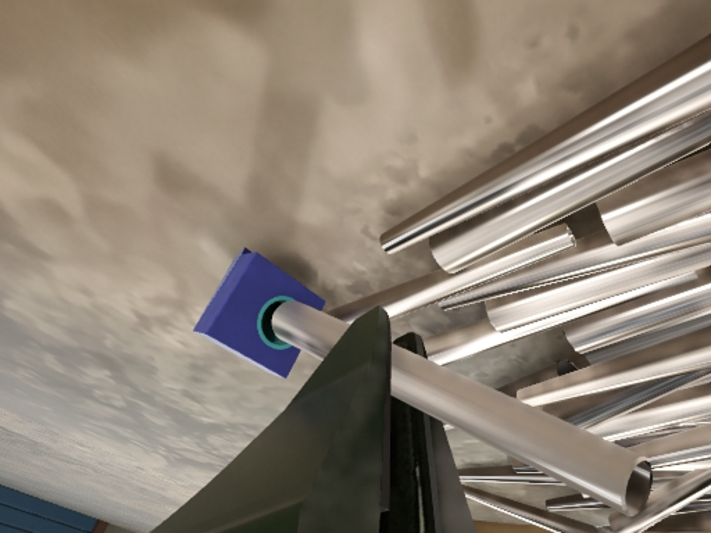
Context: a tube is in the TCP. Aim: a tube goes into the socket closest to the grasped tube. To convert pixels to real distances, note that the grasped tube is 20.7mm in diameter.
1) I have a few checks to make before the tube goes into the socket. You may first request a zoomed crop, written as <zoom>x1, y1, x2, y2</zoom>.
<zoom>230, 210, 390, 370</zoom>
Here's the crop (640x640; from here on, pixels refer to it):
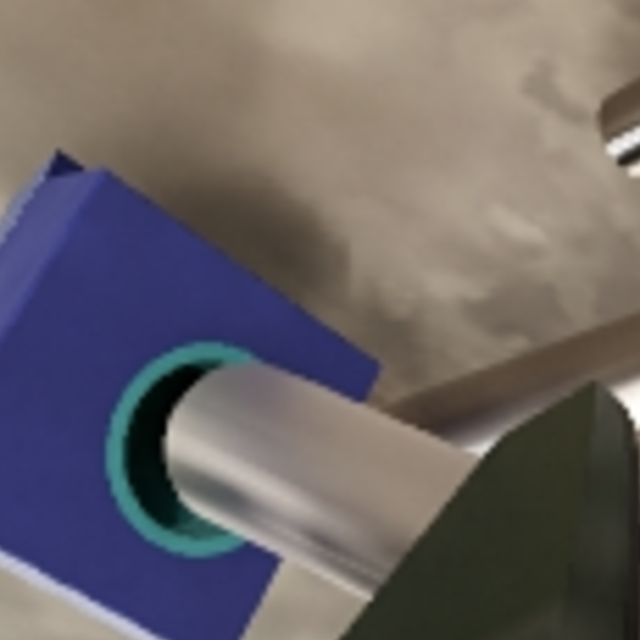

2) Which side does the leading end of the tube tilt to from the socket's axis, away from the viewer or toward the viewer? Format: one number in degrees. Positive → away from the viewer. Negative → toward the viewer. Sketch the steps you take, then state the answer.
Leading end at [243, 442]
30 mm back along its center line: [347, 491]
If it were straight, that would be at [371, 454]
The difference has a component of 17.4 px toward the viewer
At about 7.72 px/mm, that's 17.4 / 7.72 = 2.3 mm
Its back end leans asin(2.3 / 30) = 4° that way, so its leading end points away from the viewer
Answer: 4

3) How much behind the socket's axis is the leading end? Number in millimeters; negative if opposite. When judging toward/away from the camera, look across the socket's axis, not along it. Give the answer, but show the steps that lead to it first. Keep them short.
Leading end at [243, 442], socket at [207, 448]
Gap along the axis ≈ 2.7 mm
Pushed straight in, it lands at [233, 441]
Its miss has a component of 24.9 px away from the viewer
Scale that way ≈ 7.15 px/mm
Offset = 24.9 / 7.15 = 3.5 mm
Answer: 3.5

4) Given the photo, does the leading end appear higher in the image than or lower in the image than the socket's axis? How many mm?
higher, 1.3 mm

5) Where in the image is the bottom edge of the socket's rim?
[195, 538]

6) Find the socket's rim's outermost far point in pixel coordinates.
[285, 456]

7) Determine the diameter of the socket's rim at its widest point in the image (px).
180 px

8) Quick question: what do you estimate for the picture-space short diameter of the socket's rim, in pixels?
160 px

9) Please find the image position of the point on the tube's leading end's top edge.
[258, 361]

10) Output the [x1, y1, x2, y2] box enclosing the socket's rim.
[123, 360, 285, 537]

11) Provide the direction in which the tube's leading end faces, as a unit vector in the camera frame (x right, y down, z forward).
[-0.51, -0.07, 0.85]

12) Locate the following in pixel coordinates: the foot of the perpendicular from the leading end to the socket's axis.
[217, 449]
